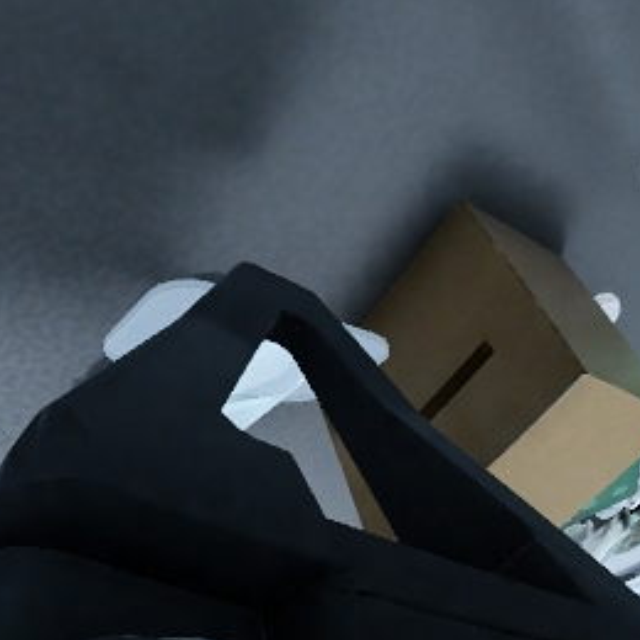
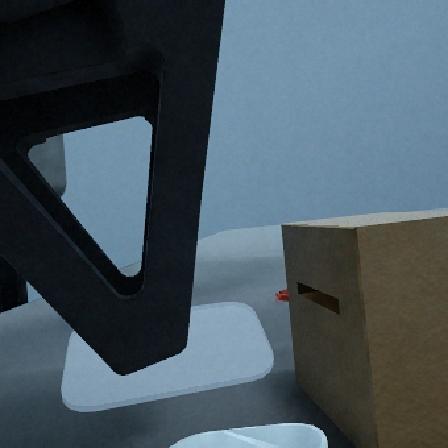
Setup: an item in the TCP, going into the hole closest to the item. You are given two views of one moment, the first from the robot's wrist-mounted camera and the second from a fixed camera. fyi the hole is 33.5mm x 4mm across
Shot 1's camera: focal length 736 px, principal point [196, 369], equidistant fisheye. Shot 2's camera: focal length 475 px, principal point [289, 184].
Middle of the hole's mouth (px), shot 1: [436, 403]
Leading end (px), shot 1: [350, 377]
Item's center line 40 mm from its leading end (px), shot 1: [164, 328]
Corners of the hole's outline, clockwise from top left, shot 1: [486, 338], [494, 352], [389, 463], [383, 448]
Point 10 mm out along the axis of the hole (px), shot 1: [400, 392]
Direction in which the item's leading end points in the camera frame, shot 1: [0.88, 0.21, 0.43]
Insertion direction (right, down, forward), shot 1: [0.87, 0.24, 0.43]
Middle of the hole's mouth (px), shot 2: [315, 296]
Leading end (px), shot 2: [263, 332]
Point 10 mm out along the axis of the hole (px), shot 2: [281, 301]
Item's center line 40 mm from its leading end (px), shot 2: [98, 359]
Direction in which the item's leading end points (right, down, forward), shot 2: [0.95, -0.06, 0.31]
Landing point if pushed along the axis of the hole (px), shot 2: [324, 322]
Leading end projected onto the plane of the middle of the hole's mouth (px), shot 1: [411, 396]
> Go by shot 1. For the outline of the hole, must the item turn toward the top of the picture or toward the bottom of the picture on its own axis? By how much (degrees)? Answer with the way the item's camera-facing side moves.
Up, 23°
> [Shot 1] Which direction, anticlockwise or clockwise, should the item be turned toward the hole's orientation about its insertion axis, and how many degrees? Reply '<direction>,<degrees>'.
anticlockwise,23
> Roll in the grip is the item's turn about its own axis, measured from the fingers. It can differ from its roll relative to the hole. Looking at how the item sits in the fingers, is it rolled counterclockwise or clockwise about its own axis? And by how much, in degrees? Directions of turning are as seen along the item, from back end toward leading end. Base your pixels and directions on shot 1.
Clockwise, 22°
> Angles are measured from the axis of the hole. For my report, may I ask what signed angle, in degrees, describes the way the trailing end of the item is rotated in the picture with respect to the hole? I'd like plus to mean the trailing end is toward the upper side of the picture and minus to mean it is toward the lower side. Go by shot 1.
-2°
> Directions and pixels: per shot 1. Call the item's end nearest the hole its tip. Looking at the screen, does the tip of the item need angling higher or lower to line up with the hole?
Lower
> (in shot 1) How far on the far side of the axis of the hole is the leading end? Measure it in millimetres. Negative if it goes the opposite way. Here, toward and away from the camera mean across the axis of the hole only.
7.8
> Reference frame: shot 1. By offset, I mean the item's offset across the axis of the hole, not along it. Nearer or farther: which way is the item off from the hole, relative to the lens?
Farther
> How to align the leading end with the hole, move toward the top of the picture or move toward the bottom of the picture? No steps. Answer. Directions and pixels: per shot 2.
Up
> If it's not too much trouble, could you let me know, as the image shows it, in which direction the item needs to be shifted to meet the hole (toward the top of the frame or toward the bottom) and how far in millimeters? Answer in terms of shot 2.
Toward the top of the frame, 7.2 mm
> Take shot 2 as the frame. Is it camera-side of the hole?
Yes.
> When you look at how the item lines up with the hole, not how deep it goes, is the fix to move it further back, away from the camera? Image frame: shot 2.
Yes
